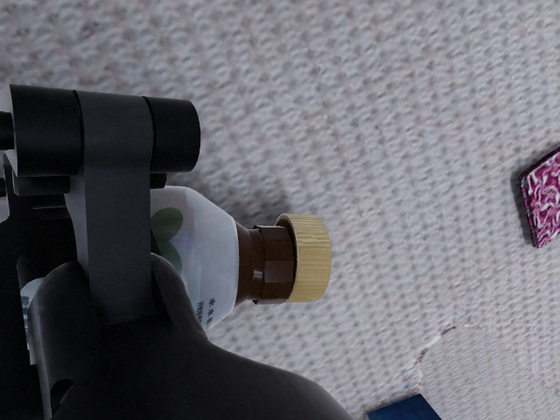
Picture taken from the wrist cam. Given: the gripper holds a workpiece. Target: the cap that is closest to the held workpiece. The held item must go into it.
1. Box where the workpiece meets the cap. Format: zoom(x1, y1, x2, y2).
zoom(180, 160, 370, 350)
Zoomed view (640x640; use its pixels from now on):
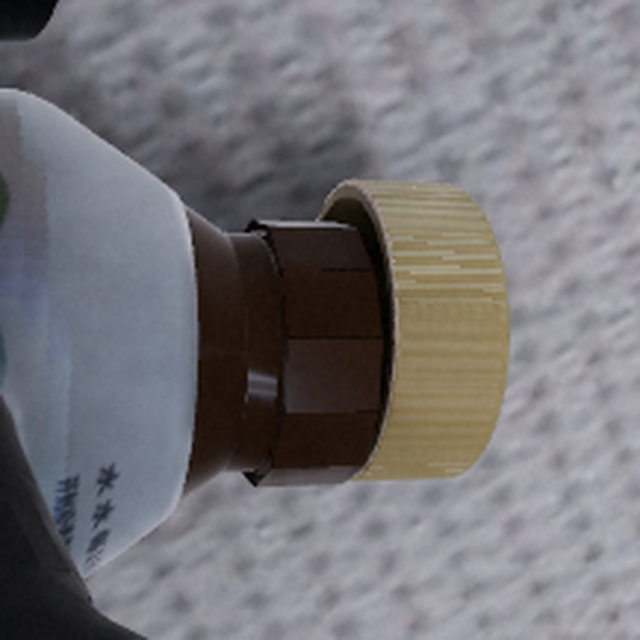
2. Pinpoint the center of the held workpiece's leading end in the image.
(339, 350)
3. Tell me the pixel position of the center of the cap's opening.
(342, 328)
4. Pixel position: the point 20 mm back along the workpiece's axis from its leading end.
(182, 351)
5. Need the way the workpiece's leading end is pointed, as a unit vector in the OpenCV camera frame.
[0.95, 0.04, 0.30]
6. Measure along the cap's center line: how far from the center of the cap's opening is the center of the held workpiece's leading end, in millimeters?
1.1 mm
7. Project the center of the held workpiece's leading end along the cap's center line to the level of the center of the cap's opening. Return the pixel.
(347, 350)
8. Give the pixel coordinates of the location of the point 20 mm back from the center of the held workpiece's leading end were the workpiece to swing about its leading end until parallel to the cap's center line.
(182, 350)
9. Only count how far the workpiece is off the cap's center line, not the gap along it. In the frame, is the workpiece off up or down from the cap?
down
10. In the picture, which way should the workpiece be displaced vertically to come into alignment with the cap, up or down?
Up
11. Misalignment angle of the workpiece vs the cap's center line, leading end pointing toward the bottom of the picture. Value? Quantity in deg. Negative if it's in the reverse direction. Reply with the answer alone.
0
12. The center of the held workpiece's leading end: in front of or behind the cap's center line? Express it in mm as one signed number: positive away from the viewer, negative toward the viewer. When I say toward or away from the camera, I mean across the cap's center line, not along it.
-2.0
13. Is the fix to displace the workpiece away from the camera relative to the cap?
Yes
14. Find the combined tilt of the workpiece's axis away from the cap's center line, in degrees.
1
